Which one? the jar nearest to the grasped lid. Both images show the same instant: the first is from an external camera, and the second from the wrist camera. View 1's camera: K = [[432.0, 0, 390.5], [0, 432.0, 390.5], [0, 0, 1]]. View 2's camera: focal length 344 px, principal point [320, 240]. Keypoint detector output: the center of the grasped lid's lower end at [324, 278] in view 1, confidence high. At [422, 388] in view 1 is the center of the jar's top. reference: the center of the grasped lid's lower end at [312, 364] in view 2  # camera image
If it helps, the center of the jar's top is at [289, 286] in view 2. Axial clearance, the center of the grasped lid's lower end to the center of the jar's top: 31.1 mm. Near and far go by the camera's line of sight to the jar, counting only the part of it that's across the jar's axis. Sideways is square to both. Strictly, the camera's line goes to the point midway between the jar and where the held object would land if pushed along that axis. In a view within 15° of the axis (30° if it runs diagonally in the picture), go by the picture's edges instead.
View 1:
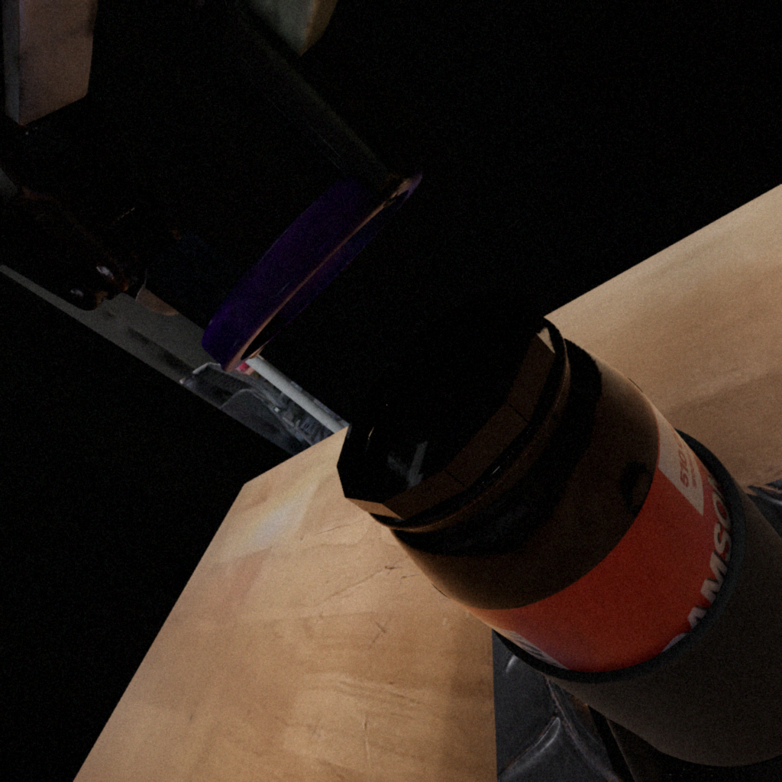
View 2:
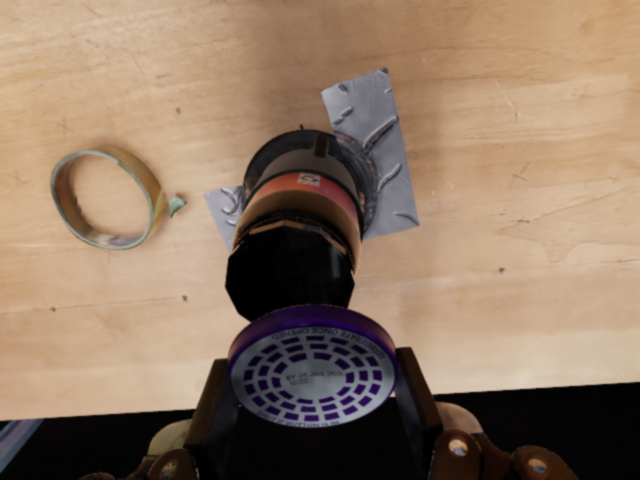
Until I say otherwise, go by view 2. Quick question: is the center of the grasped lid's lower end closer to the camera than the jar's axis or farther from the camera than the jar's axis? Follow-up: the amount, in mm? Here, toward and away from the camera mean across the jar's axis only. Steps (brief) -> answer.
View 2: leading end at [312, 364], jar at [289, 286]
View 1: leading end at [324, 278], jar at [422, 388]
Let g be the gap along the axis, d the offset away from view 2's camera, and s the offset to the right in view 2
s ≈ 14.6 mm
In view 2 it looks 28.7 mm out along the axis: 0.55 g + 0.83 d - 0.07 s = 28.7
In view 1 it looks 36.8 mm out along the axis: 0.91 g + 0.23 d + 0.34 s = 36.8
Solving: g = 31.2 mm, d = 15.2 mm
Answer: 15.2 mm farther
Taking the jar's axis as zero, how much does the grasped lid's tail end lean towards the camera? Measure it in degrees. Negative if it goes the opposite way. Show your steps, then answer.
If it were straight, the grasped lid would be seen about 45° from end-on
It's seen about 54° from end-on
Its tail end leans 54 - 45 = 9° farther from the camera, so its leading end points closer to the camera
Answer: -9
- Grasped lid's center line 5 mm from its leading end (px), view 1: [310, 263]
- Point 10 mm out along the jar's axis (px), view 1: [392, 361]
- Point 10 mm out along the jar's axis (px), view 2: [286, 298]
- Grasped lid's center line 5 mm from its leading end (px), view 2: [313, 375]
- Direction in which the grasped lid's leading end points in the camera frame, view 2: [-0.03, -0.56, 0.83]
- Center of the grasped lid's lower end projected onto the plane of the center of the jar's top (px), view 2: [316, 316]
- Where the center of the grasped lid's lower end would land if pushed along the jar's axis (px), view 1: [410, 356]
